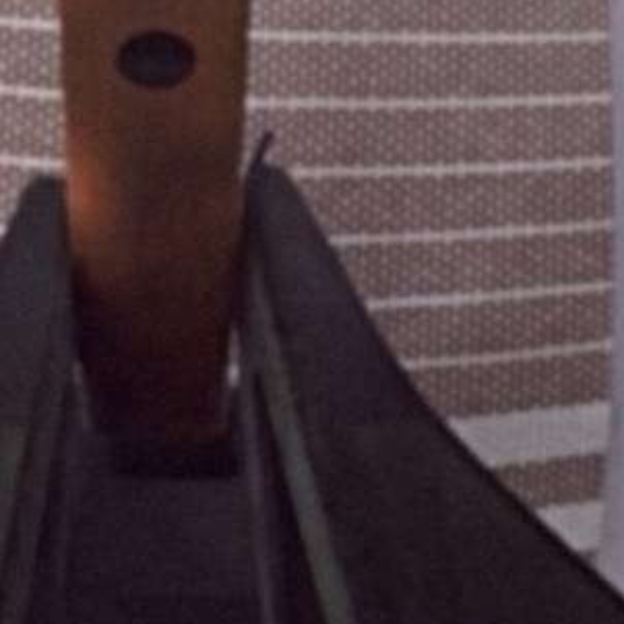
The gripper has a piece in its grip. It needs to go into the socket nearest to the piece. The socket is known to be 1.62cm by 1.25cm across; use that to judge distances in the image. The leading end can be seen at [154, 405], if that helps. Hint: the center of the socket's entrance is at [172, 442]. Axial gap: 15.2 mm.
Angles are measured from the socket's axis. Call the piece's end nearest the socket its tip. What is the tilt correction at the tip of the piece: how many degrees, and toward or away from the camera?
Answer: 13° toward the camera
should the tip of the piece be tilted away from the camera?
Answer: no
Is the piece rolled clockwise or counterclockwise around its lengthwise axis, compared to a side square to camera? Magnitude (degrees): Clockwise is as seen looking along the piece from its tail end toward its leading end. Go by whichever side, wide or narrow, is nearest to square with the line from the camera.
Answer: 0 degrees
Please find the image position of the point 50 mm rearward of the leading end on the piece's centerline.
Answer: [162, 101]
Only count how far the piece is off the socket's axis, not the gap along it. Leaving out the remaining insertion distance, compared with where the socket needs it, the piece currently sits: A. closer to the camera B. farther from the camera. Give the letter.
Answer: A
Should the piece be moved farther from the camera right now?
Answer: Yes
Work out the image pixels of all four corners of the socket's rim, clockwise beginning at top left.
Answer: [108, 405], [236, 407], [241, 480], [103, 477]
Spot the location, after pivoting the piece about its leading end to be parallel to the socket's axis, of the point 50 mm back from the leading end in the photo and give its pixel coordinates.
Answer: [165, 20]
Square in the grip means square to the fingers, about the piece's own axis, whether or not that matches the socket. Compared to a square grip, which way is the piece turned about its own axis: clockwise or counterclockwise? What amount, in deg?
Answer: clockwise, 2 degrees
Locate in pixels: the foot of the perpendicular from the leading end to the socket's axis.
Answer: [176, 362]
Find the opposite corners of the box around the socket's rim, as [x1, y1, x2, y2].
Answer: [103, 405, 241, 480]
